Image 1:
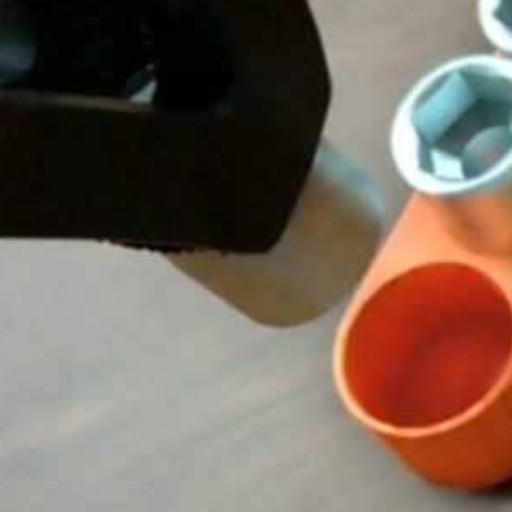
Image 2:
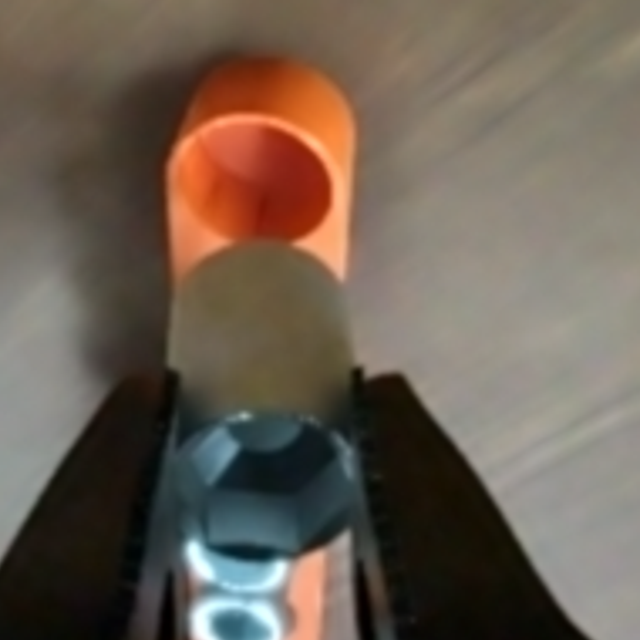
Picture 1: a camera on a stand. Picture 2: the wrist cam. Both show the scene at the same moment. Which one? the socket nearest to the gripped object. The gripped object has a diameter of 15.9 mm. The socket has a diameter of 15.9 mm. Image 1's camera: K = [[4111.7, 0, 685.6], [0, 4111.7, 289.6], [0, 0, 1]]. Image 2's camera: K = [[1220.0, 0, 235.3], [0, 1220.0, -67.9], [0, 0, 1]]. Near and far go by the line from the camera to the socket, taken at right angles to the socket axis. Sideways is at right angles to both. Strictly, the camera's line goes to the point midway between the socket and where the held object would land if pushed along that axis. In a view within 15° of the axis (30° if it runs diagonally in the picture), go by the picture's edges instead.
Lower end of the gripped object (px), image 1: (309, 244)
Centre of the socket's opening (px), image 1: (428, 344)
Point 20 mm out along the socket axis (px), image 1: (333, 237)
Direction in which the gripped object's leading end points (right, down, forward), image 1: [0.52, 0.41, 0.74]
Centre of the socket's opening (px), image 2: (254, 185)
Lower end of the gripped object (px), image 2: (260, 309)
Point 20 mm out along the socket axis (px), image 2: (217, 327)
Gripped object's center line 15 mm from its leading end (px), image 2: (264, 434)
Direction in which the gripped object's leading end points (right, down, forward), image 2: [0.00, -0.37, 0.93]
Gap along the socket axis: 1.77 cm
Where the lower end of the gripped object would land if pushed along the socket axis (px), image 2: (287, 185)
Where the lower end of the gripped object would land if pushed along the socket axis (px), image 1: (393, 338)
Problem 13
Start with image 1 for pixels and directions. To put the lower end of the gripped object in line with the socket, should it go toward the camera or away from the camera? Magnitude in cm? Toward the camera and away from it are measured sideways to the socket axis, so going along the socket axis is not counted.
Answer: 0.29 cm toward
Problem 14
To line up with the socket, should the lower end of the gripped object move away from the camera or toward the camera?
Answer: Toward
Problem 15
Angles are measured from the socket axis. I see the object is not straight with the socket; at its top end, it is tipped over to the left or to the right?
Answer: It is tipped to the left.
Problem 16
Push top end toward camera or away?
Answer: toward
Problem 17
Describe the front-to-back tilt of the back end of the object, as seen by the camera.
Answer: Leaning away from the camera
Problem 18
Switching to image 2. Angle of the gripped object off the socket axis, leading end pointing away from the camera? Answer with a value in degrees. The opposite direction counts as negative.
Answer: 7
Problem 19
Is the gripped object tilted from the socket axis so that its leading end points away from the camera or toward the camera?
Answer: Away
